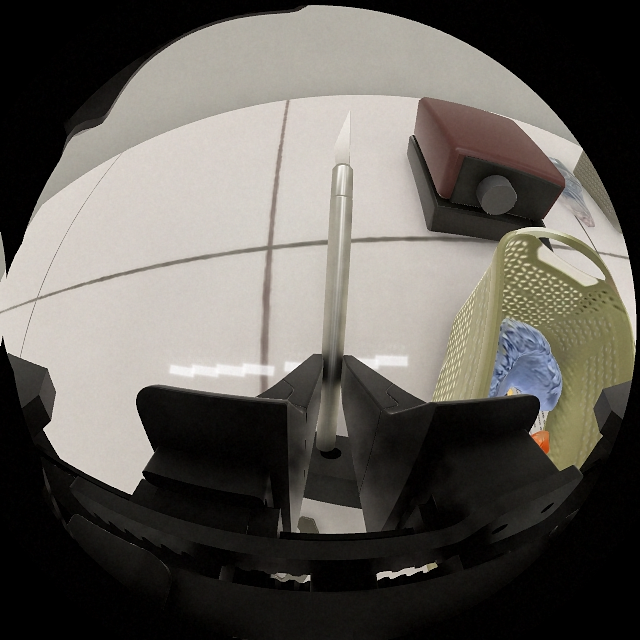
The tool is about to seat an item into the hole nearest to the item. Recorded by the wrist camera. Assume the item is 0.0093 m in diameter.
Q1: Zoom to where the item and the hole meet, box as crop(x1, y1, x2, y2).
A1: crop(280, 390, 380, 490)
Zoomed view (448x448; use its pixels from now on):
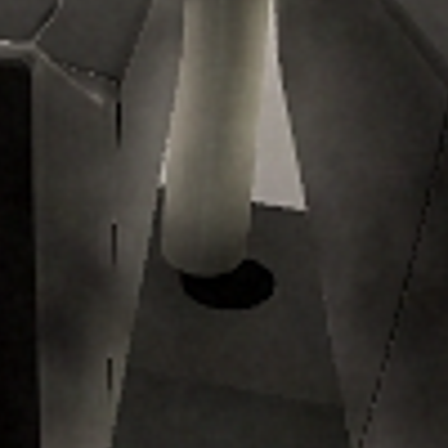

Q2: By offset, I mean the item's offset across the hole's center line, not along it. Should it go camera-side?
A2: Yes.

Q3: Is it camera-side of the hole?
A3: No.

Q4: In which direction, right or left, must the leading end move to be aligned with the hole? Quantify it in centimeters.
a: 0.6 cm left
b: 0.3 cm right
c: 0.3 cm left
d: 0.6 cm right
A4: b

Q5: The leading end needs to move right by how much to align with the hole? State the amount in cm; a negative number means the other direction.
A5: 0.3
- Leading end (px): (203, 255)
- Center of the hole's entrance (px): (228, 281)
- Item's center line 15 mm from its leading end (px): (212, 145)
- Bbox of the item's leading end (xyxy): [161, 231, 244, 281]
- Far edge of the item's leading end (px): (205, 231)
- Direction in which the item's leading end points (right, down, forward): [-0.05, 0.98, 0.16]
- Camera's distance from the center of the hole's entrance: 13.2 cm
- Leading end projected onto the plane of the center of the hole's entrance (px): (202, 265)
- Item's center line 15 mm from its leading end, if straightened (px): (213, 143)
